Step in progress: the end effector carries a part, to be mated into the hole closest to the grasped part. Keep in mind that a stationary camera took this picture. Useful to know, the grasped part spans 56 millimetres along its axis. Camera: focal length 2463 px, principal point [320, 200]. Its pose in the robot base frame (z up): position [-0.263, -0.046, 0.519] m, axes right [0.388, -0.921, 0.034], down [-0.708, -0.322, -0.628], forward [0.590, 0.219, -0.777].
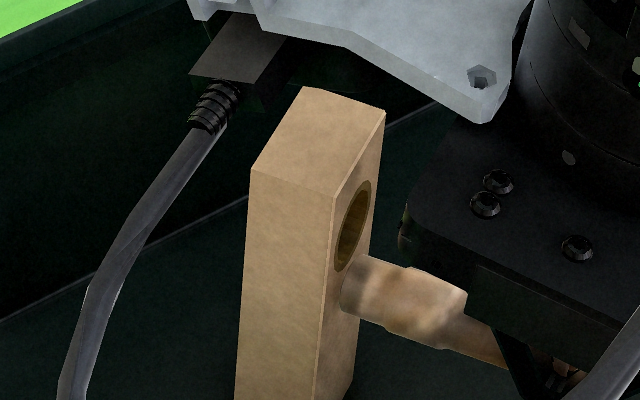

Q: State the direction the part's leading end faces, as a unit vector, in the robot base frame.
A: [0.01, 1.00, -0.02]
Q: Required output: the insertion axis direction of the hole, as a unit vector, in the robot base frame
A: [0.00, 1.00, 0.00]
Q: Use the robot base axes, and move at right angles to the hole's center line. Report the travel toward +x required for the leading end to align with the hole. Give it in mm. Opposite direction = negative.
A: 10
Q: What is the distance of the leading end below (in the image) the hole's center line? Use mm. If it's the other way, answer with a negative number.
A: 12
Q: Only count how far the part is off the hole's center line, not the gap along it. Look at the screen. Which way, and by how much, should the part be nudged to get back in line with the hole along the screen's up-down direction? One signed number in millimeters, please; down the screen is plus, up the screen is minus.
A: -12 mm
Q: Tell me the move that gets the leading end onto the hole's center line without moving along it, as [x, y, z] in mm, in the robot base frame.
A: [9.8, 0.0, 7.5]
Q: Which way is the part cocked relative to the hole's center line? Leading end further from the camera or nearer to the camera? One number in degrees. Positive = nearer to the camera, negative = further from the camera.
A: -1
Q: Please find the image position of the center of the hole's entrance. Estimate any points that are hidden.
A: [352, 226]
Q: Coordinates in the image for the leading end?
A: [349, 281]
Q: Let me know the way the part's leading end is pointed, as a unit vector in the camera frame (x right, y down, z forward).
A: [-0.92, -0.32, 0.24]
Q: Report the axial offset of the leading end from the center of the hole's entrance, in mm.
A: 4
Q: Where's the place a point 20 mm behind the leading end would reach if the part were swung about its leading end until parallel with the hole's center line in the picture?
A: [429, 310]
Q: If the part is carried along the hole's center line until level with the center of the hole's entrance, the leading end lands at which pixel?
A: [335, 276]
